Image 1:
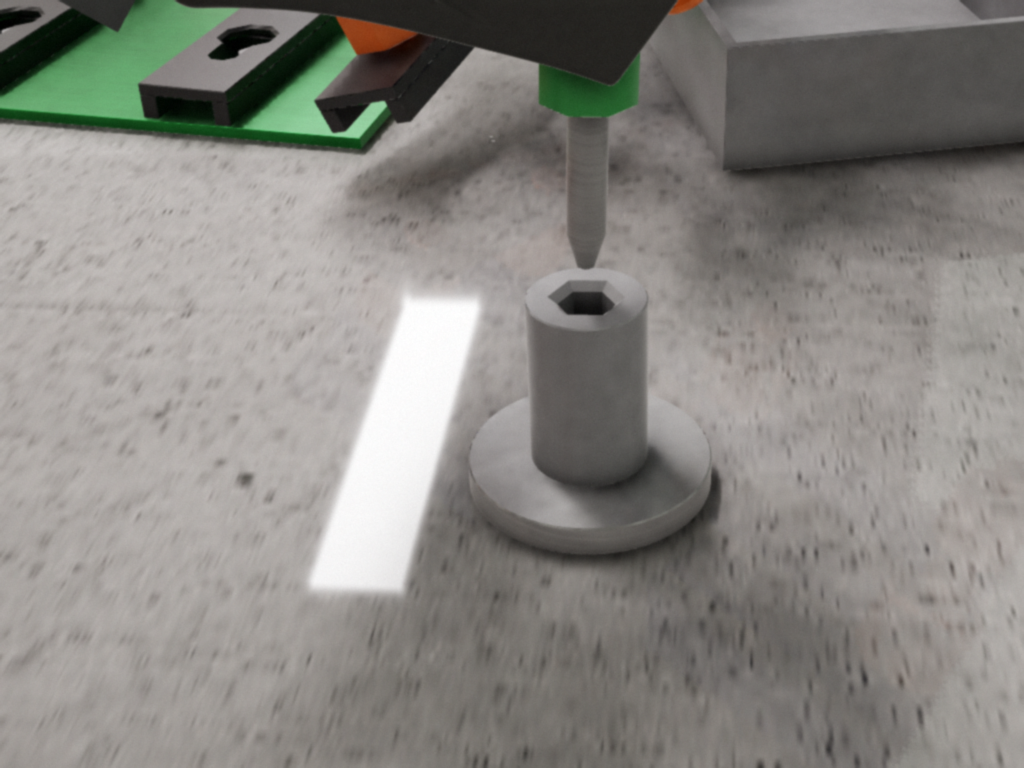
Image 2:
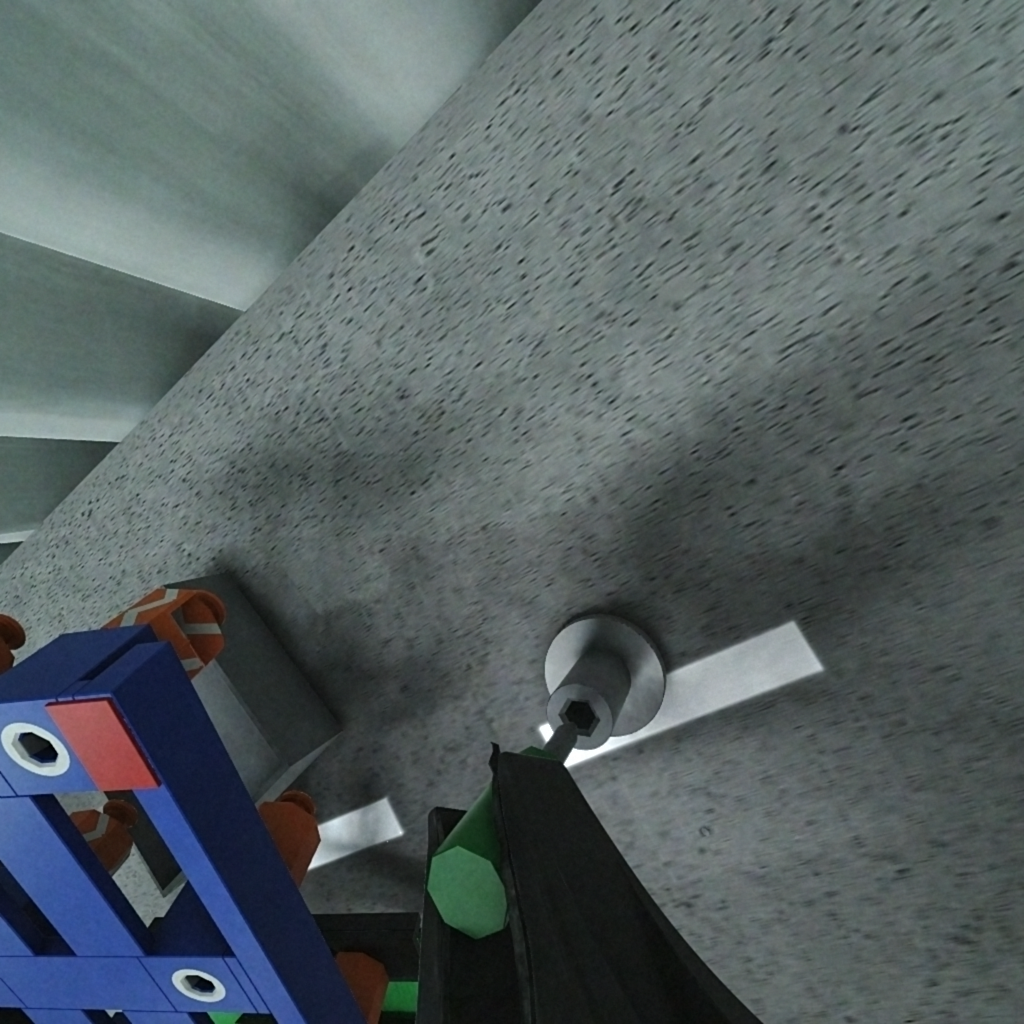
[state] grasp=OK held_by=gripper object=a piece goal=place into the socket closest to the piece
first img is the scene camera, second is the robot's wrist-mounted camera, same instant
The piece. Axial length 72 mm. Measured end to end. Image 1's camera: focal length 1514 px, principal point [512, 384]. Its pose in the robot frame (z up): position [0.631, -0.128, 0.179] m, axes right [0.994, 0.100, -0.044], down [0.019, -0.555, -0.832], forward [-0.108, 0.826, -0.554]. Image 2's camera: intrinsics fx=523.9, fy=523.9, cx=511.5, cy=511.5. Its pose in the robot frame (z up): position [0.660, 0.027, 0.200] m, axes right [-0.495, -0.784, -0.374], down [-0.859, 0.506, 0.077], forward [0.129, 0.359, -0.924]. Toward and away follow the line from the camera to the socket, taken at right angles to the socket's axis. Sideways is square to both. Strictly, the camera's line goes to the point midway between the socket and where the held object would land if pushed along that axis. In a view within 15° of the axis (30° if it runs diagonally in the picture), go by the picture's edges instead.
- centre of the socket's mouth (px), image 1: [585, 297]
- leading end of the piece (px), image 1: [585, 266]
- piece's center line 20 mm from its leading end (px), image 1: [587, 163]
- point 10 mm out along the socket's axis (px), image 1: [584, 247]
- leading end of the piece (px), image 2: [572, 726]
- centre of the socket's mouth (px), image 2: [579, 717]
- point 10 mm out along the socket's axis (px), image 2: [570, 731]
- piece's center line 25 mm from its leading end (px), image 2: [547, 766]
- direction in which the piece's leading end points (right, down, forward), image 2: [0.37, -0.04, 0.93]
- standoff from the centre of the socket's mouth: 5.9 mm
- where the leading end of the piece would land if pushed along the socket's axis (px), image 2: [577, 718]
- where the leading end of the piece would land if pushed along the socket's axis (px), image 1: [586, 295]
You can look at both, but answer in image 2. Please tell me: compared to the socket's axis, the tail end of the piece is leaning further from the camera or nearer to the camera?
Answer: nearer
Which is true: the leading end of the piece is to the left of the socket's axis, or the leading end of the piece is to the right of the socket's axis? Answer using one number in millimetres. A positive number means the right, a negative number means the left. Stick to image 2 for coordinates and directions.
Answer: -0.4
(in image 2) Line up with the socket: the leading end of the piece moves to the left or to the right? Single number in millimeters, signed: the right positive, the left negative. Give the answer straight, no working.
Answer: +0.4
